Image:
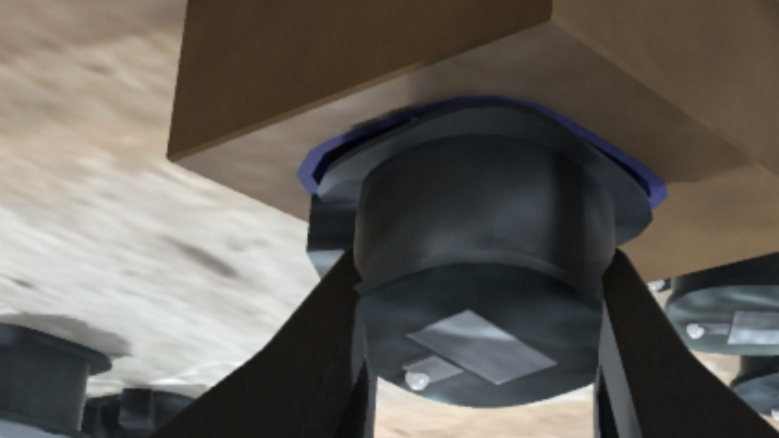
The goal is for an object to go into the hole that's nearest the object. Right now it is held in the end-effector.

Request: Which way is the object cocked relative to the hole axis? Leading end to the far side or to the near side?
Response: Far side

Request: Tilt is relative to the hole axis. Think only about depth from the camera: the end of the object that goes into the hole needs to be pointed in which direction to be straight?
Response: Toward the camera

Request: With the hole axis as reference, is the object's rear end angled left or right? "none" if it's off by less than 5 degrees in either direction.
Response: none

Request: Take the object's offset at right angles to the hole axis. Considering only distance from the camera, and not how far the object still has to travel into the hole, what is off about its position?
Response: It is too close to the camera

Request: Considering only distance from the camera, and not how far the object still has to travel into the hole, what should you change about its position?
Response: Move it farther from the camera

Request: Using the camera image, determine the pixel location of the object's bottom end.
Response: (477, 200)

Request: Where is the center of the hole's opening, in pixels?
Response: (476, 184)

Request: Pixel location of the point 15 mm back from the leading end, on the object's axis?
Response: (474, 305)

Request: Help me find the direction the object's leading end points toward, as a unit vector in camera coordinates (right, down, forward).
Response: [-0.01, -0.86, 0.52]

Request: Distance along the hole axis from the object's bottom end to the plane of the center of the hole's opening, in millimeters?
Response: 3.9 mm

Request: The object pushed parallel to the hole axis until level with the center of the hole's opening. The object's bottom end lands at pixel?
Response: (478, 172)
